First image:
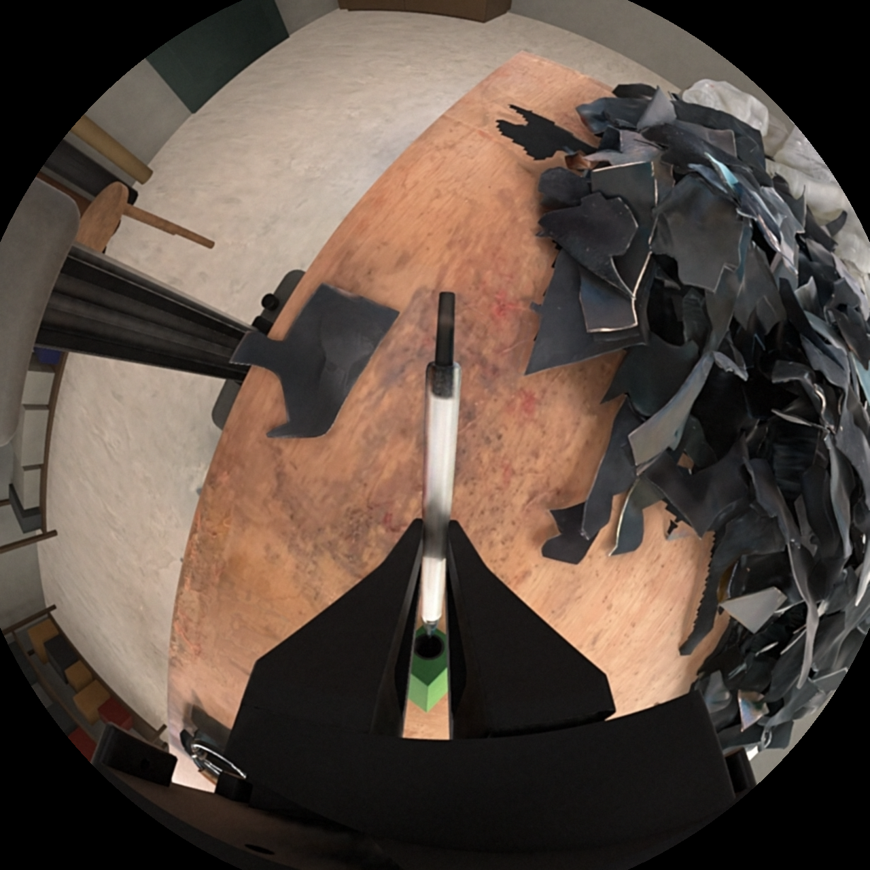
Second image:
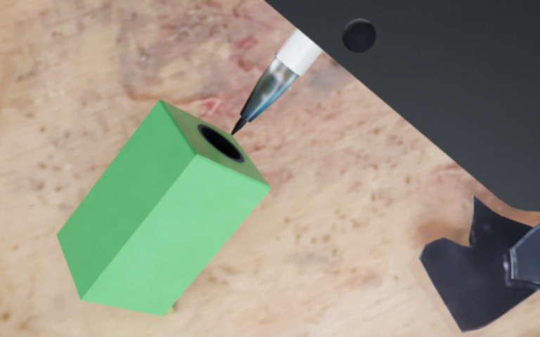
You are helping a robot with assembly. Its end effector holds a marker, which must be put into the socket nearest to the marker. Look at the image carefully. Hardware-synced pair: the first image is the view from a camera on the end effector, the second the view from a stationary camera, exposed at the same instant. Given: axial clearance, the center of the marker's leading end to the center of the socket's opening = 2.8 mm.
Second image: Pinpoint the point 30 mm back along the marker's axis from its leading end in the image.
(299, 50)
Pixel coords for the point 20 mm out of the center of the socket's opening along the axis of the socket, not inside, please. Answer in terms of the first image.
(429, 627)
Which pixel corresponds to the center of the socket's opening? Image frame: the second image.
(221, 143)
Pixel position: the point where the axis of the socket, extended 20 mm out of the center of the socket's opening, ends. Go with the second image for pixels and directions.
(266, 87)
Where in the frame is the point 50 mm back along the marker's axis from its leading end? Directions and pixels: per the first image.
(432, 577)
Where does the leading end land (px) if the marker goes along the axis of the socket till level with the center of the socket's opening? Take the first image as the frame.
(429, 640)
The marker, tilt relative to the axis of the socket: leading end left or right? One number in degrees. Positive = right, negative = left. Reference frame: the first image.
-0.2
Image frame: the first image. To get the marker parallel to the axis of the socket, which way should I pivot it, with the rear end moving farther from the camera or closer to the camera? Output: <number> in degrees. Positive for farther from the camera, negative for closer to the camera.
-0.6
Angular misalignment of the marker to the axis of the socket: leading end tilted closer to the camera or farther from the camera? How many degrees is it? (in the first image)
Closer, 0.6 degrees
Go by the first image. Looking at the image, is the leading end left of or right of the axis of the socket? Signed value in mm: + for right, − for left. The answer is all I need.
0.2
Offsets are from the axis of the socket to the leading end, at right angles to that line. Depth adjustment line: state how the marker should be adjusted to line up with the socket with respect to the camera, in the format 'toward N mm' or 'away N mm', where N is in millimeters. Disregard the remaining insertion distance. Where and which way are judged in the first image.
toward 3.4 mm
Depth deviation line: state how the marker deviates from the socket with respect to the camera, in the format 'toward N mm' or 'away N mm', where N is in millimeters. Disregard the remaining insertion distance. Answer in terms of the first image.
away 3.4 mm
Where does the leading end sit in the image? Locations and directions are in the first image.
(429, 638)
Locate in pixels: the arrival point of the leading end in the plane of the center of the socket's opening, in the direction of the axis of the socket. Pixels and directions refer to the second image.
(225, 142)
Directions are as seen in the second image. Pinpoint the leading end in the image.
(231, 135)
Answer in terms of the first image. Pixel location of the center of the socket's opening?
(428, 646)
